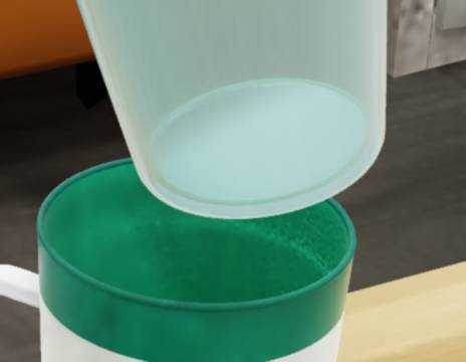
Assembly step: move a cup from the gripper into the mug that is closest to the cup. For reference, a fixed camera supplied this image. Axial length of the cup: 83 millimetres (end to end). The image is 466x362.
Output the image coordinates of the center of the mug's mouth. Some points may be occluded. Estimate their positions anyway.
(196, 225)
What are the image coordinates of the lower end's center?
(260, 150)
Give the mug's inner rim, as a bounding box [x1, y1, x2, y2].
[43, 156, 347, 303]
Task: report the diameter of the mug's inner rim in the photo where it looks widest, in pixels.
304 px
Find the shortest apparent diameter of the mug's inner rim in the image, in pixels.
145 px
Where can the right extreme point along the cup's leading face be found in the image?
(384, 138)
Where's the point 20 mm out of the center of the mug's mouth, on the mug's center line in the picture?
(201, 148)
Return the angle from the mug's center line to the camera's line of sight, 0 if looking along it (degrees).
61.6°
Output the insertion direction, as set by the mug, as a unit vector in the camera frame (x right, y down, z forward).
[-0.05, 0.89, 0.46]
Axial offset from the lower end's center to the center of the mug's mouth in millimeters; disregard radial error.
29.0 mm
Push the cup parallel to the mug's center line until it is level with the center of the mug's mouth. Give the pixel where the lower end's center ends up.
(251, 264)
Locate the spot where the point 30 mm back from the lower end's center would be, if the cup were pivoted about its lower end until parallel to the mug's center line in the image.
(270, 26)
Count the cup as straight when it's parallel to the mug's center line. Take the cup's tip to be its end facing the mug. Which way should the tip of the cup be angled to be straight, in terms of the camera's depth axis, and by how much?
Toward the camera, 6.6°
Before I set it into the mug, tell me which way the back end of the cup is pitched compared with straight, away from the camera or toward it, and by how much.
Toward the camera by 6.6°
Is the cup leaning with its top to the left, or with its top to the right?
Top to the left
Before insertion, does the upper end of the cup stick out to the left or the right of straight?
left
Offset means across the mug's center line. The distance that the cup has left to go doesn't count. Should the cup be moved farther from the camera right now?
Yes
